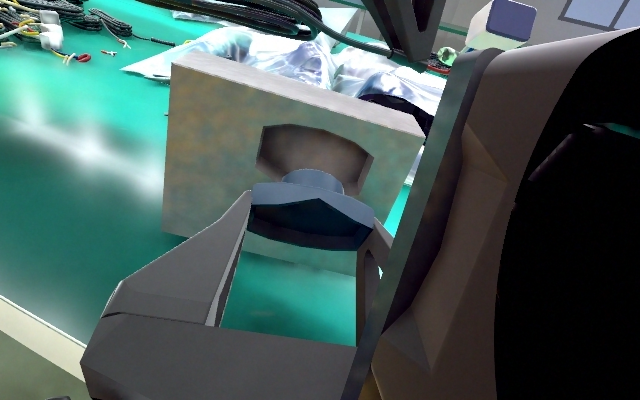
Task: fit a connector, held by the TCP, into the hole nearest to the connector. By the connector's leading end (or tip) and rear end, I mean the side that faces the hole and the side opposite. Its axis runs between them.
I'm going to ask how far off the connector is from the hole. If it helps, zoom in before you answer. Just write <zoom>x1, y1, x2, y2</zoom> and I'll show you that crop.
<zoom>220, 50, 480, 310</zoom>
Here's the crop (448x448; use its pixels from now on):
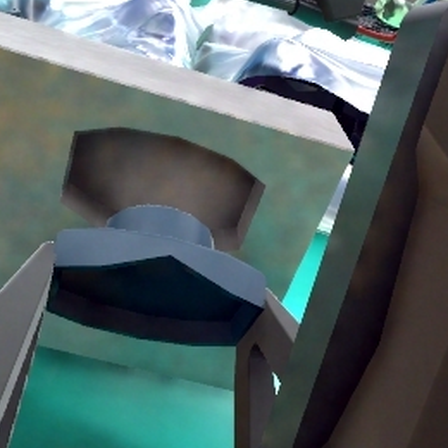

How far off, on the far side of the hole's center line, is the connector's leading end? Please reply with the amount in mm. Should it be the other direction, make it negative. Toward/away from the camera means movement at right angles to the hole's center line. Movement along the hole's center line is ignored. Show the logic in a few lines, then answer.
Leading end at (159, 232), hole at (161, 193)
Gap along the axis ≈ 17.9 mm
Pushed straight in, it lands at (162, 201)
Its miss has a component of 7.8 px further from the camera
Scale that way ≈ 3.16 px/mm
Offset = 7.8 / 3.16 = 2.5 mm
Answer: 2.5

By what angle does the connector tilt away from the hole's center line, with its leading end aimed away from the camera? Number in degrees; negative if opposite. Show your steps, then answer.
If it were straight, the connector would be seen about 30° from end-on
It's seen about 52° from end-on
Its rear end leans 52 - 30 = 22° further from the camera, so its leading end points nearer to the camera
Answer: -22

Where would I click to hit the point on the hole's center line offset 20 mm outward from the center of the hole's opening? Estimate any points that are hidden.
(158, 228)

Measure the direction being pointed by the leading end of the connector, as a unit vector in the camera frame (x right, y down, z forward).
[0.06, -0.81, 0.59]

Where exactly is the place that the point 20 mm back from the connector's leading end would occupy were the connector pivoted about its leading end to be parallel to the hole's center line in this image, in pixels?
(155, 274)
